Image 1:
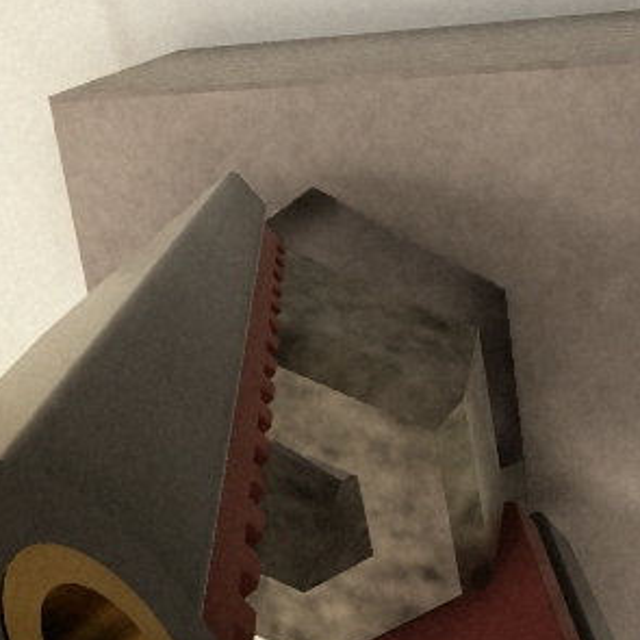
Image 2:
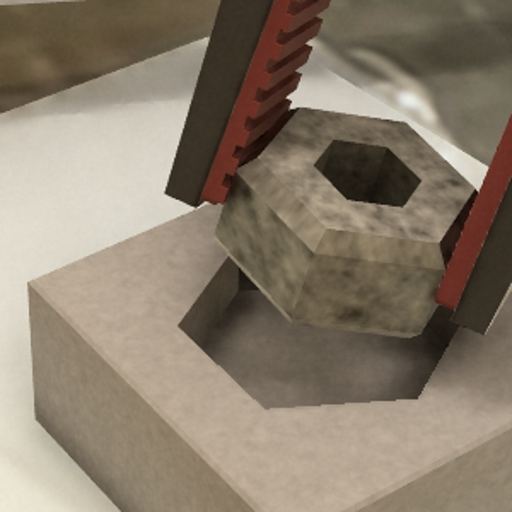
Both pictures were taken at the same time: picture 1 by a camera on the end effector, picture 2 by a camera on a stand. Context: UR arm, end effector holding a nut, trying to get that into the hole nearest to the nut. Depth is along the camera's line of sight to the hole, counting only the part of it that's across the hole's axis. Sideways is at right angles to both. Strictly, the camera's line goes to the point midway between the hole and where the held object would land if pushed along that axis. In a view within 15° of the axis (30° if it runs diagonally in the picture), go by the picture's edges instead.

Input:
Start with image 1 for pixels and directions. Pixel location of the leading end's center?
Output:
(327, 411)
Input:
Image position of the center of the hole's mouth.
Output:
(341, 382)
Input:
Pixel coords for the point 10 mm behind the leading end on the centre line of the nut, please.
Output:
(302, 476)
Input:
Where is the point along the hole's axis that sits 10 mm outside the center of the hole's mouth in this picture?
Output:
(297, 428)
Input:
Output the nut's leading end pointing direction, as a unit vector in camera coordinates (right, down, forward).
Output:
[0.23, -0.39, 0.89]
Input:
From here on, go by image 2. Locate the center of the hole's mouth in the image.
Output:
(324, 316)
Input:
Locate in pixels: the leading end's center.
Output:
(335, 262)
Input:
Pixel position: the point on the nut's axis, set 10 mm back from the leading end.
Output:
(356, 205)
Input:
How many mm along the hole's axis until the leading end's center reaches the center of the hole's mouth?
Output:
8 mm
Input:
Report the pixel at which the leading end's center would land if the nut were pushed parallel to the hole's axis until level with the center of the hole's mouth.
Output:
(333, 307)
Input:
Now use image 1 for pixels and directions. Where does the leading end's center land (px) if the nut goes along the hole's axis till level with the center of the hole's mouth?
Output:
(361, 375)
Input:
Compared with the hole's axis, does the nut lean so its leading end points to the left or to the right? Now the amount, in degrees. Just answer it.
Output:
13° left
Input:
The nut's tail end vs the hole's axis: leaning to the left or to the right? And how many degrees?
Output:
13° right
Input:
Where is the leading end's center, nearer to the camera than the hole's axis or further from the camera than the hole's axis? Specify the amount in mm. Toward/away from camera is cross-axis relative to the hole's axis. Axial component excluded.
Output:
2 mm nearer
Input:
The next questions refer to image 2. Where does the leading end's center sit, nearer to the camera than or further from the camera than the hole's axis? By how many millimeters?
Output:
2 mm further
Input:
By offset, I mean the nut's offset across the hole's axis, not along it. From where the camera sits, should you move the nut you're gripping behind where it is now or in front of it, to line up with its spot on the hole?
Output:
In front
